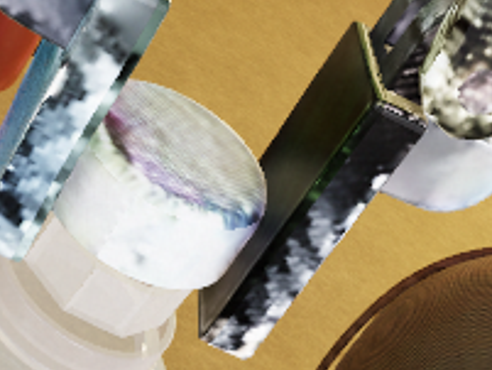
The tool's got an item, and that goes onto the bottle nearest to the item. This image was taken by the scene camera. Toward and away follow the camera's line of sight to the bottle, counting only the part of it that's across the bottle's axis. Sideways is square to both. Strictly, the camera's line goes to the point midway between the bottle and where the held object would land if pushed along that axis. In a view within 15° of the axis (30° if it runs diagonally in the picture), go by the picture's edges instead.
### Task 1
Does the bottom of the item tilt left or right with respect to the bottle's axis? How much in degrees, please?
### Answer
right, 4°
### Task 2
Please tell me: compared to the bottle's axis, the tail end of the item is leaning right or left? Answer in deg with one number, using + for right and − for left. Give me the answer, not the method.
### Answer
-4
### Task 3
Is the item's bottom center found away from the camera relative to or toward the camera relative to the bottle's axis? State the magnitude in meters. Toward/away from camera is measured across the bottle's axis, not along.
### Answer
away, 0.0025 m
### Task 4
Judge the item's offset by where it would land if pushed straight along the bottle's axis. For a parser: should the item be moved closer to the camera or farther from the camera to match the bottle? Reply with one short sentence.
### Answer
It should be moved closer to the camera.
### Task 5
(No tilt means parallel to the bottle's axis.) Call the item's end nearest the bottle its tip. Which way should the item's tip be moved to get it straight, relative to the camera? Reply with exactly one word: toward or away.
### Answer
toward
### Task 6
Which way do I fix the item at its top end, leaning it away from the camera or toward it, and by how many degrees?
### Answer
Away from the camera, 2°
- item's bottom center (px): (136, 210)
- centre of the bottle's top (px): (126, 231)
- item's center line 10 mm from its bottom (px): (175, 150)
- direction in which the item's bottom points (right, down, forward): [-0.42, 0.64, 0.64]
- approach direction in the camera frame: [-0.49, 0.62, 0.61]
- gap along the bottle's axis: 0.0017 m
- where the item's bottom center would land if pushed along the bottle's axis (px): (129, 219)
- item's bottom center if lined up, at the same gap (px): (134, 222)
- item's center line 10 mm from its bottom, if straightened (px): (181, 152)
